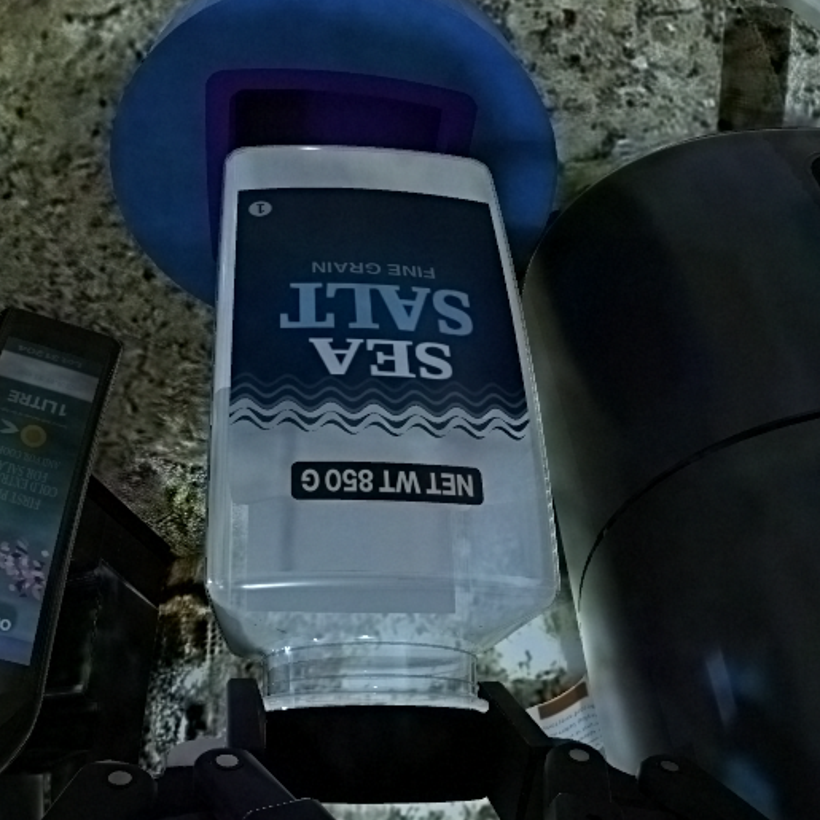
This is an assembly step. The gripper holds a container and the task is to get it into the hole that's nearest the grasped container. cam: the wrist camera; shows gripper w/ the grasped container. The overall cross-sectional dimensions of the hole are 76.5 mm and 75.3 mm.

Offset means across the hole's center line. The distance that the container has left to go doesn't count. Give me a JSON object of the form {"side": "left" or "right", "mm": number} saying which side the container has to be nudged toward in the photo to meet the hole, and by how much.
{"side": "left", "mm": 6}
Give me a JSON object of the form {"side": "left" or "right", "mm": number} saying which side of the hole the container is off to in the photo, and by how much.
{"side": "right", "mm": 6}
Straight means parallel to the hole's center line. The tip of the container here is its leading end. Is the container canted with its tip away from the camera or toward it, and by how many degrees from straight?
Tip toward the camera, 13°
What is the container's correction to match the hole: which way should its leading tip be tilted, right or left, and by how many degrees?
Right, 3 degrees
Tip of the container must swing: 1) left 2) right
2
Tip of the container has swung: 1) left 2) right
1
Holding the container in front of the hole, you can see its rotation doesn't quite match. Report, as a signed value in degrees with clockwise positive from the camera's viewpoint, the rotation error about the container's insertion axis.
-2 degrees
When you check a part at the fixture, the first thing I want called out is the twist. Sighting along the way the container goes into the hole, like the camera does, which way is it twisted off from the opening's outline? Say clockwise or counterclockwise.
counterclockwise
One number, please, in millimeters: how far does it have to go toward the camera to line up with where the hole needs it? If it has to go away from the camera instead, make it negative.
-9 mm
